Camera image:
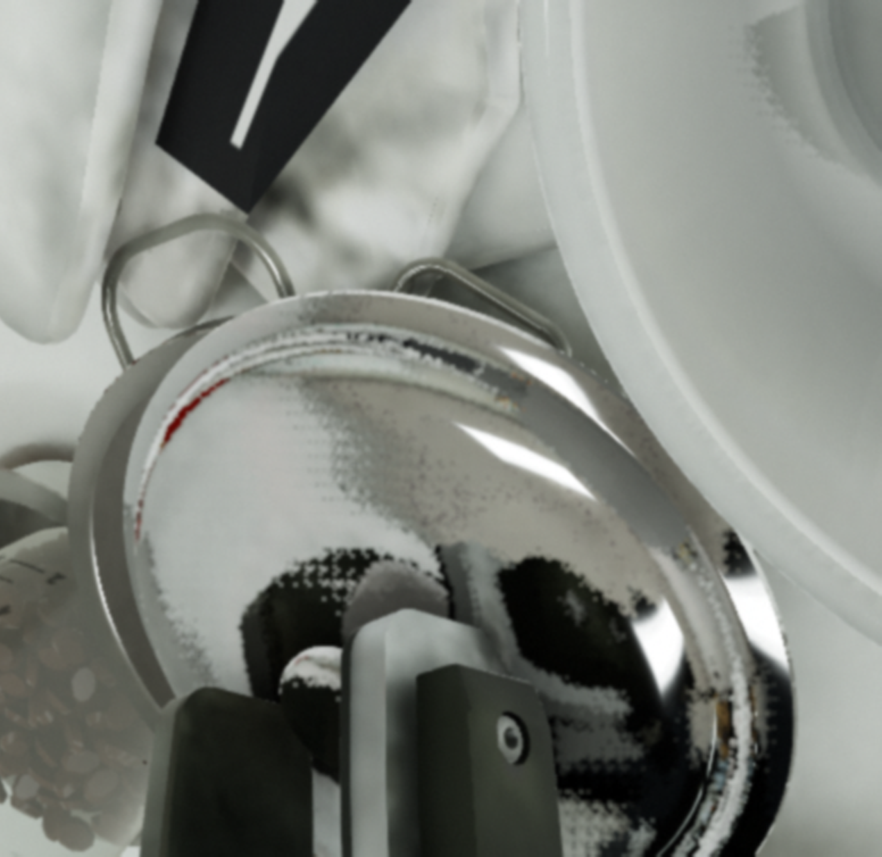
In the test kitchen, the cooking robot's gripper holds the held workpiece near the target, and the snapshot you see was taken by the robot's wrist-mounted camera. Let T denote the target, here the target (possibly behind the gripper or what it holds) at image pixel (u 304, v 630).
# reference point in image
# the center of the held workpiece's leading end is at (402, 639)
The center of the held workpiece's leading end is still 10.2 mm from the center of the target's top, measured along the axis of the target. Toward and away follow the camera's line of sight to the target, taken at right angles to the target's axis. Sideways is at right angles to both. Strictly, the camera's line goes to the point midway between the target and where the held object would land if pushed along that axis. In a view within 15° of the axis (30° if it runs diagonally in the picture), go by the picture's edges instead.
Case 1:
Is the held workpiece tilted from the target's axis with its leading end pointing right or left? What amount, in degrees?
right, 1 degree

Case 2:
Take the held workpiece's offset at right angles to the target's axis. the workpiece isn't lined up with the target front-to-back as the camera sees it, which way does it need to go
back, away from the camera

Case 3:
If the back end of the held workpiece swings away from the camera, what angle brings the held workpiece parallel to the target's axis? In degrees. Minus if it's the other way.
-1

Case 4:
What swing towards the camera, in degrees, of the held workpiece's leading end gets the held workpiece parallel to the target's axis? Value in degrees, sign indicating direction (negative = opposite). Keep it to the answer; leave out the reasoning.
-1

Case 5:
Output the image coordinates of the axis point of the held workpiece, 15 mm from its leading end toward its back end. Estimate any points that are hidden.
(347, 703)

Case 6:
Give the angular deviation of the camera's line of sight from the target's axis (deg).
47 degrees

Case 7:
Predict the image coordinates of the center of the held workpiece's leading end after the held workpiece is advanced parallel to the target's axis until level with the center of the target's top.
(434, 601)

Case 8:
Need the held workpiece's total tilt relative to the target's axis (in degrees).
1 degree
